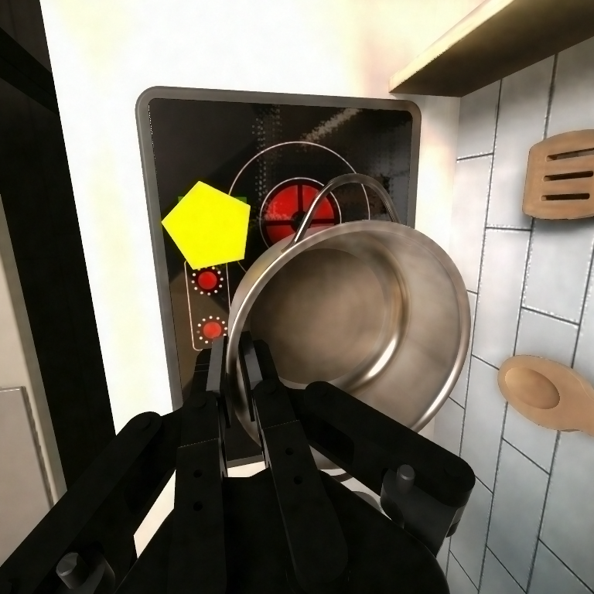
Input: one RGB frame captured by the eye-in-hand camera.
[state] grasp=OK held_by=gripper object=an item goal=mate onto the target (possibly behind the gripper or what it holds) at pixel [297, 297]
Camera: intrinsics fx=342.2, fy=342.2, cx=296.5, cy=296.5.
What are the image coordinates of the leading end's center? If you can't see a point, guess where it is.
(320, 319)

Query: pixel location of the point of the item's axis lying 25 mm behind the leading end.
(337, 334)

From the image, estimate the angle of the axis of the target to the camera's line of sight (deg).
20

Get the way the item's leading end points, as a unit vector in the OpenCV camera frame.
[-0.29, -0.26, 0.92]

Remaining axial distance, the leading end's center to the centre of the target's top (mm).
59 mm

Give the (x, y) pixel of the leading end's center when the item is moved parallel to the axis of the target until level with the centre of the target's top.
(296, 296)

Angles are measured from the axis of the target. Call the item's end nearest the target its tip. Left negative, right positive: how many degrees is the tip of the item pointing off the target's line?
-3°

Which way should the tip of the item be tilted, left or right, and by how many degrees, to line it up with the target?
Right, 3 degrees
